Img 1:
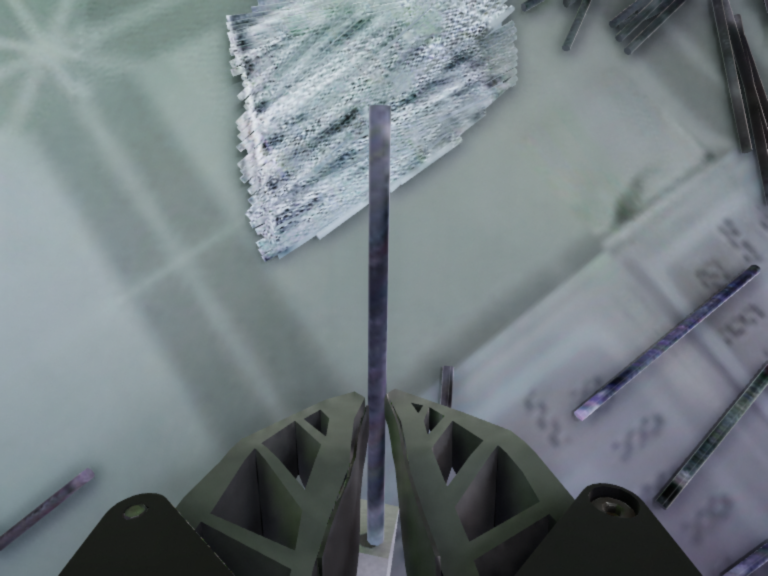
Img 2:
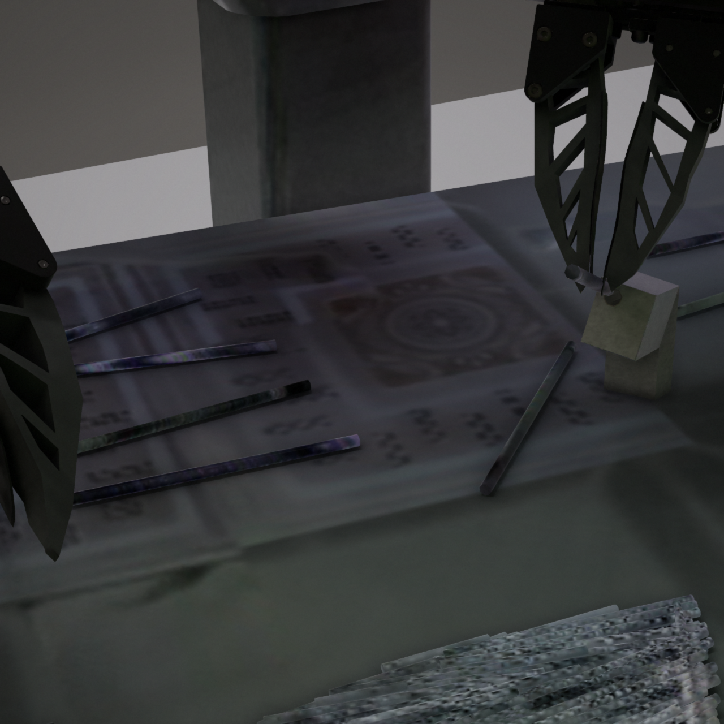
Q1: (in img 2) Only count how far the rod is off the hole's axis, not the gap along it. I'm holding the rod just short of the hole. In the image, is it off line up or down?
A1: up

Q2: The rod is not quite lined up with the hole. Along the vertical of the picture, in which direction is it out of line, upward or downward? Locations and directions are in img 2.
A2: Upward

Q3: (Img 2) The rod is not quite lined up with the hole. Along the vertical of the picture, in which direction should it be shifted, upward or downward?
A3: Downward

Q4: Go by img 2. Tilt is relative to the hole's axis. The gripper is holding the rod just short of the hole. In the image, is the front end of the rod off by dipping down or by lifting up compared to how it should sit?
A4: down

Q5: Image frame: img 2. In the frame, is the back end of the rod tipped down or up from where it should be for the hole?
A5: up

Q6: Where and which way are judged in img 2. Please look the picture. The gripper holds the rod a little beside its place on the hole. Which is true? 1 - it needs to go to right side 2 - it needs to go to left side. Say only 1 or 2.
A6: 1

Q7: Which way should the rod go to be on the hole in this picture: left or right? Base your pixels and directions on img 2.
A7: right

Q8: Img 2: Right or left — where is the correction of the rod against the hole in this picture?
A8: Right

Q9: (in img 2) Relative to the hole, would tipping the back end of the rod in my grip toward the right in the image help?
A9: No
